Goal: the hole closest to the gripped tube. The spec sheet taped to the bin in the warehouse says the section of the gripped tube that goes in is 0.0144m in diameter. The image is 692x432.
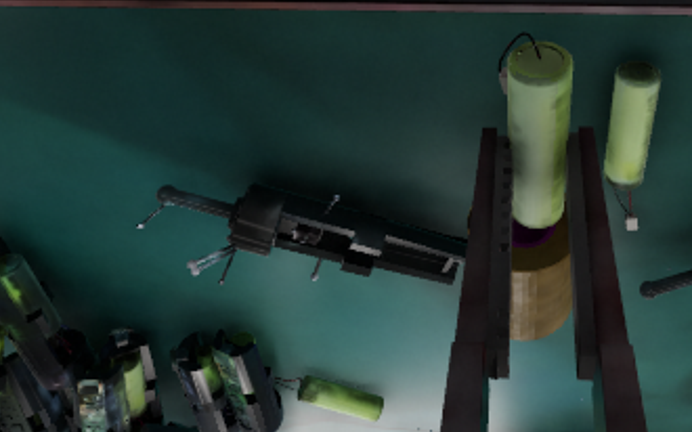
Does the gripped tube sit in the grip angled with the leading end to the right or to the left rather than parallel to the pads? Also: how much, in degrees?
left, 1°
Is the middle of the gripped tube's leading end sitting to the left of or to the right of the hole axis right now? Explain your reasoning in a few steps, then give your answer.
Leading end at (536, 209), hole at (524, 220)
Gap along the axis ≈ 10.5 mm
Pushed straight in, it lands at (535, 232)
Its miss has a component of 11.8 px to the right
Scale that way ≈ 3.54 px/mm
Offset = 11.8 / 3.54 = 3.3 mm
So: right
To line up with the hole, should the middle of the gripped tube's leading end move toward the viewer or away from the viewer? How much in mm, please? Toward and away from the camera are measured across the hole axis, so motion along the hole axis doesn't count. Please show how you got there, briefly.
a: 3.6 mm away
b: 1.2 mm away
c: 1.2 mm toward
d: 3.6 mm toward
Leading end at (536, 209), hole at (524, 220)
Gap along the axis ≈ 10.5 mm
Pushed straight in, it lands at (535, 232)
Its miss has a component of 10.8 px toward the viewer
Scale that way ≈ 2.97 px/mm
Offset = 10.8 / 2.97 = 3.6 mm
So: a
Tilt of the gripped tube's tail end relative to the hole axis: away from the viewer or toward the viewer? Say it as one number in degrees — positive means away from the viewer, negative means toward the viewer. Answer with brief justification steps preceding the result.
If it were straight, the gripped tube would be seen about 37° from end-on
It's seen about 38° from end-on
Its tail end leans 38 - 37 = 1° away from the viewer, so its leading end points toward the viewer
So: 1
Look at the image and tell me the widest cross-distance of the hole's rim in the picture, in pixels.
53 px
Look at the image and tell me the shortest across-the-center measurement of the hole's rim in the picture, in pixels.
44 px
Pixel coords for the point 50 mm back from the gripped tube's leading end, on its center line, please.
(539, 65)
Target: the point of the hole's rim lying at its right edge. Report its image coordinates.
(551, 221)
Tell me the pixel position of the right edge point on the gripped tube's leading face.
(563, 210)
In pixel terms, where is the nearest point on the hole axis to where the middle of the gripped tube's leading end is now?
(524, 197)
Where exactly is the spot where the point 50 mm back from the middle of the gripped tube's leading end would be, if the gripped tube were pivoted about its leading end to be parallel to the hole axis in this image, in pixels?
(541, 69)
